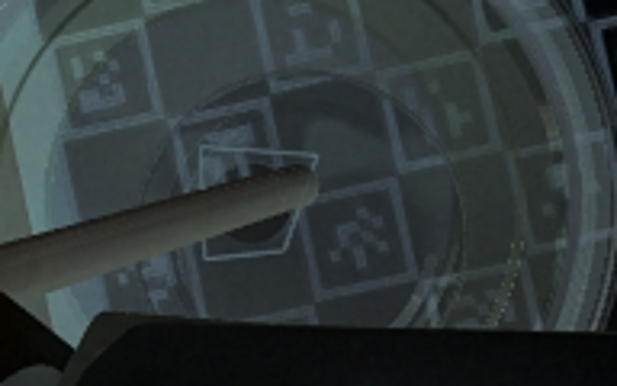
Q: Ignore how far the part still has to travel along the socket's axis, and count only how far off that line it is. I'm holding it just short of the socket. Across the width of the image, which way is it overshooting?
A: To the right.
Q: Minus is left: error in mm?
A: 6.5 mm
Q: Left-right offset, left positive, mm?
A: -6.5 mm
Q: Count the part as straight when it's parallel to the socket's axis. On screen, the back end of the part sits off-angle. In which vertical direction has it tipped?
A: Down
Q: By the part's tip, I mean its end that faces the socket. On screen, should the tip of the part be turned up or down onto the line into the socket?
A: down
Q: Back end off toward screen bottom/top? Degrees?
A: Toward screen bottom, 6°
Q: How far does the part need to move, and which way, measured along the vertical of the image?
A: 0.8 mm toward the bottom
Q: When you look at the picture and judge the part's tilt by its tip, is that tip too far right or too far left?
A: The tip is too far right.
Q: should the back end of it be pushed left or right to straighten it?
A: right
